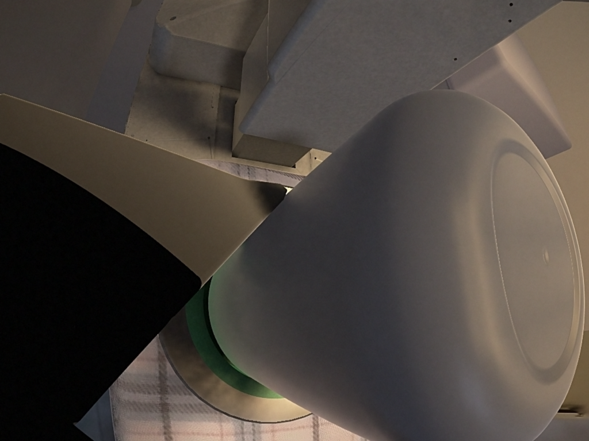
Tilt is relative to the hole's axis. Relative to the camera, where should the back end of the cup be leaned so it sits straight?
Away from the camera
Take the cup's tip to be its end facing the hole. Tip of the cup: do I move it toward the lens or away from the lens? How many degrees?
Toward the lens, 4°
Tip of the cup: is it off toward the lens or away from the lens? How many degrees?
Away from the lens, 4°
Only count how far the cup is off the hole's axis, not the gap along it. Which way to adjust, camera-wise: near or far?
Far.
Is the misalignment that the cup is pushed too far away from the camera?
No
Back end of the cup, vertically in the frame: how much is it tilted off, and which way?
2°, up
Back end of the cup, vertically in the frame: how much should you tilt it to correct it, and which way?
2°, down
